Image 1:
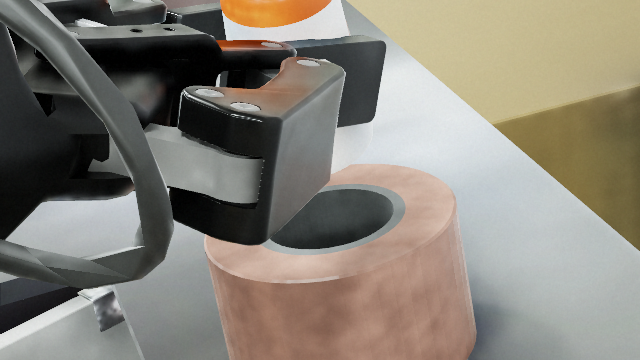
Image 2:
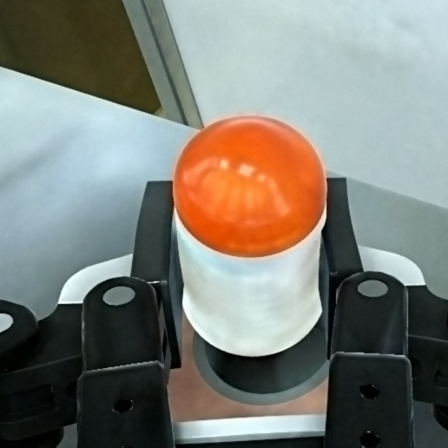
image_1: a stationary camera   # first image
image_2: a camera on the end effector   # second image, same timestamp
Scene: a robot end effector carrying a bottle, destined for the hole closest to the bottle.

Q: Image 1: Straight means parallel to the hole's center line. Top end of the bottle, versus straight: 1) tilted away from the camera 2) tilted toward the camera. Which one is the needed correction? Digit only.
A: 1
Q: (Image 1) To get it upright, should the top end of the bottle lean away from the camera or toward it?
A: away
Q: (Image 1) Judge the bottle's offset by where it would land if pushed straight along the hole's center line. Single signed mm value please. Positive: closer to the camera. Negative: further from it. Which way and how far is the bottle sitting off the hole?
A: 1
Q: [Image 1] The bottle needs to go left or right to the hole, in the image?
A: Right
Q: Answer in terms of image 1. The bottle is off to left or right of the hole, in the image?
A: Left
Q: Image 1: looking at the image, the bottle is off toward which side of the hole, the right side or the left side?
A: the left side
